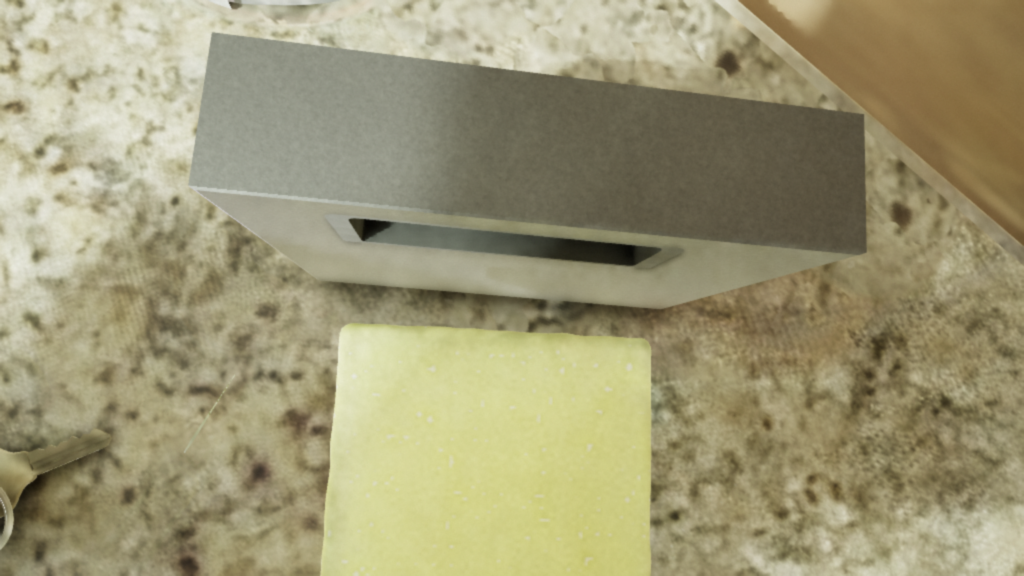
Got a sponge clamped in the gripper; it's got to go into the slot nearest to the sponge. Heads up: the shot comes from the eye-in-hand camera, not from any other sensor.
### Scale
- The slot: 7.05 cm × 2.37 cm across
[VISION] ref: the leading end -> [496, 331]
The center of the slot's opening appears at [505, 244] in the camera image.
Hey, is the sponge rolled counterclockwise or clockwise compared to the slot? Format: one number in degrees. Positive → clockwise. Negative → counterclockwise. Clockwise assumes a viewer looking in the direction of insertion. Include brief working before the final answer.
Across its leading end, its midline runs from [351, 325] to [639, 337]
Matched to the slot, that would run from [349, 324] to [635, 338]
So it's rolled about 5° counterclockwise
=> -5
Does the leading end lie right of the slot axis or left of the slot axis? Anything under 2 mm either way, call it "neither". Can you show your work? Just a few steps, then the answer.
Leading end at [496, 331], slot at [505, 244]
Gap along the axis ≈ 20.7 mm
Pushed straight in, it lands at [502, 245]
Its miss has a component of 2.8 px left
Scale that way ≈ 4.17 px/mm
Offset = 2.8 / 4.17 = 0.7 mm
=> neither
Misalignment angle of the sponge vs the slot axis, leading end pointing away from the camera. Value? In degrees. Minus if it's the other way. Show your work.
If it were straight, the sponge would be seen about 86° from end-on
It's seen about 86° from end-on
Its back end leans 86 - 86 = 0°
=> 0
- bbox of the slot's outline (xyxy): [346, 217, 666, 266]
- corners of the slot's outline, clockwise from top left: [346, 217], [666, 248], [633, 266], [361, 241]
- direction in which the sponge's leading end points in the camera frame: [0.04, -0.99, 0.15]
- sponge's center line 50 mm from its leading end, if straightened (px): [480, 554]
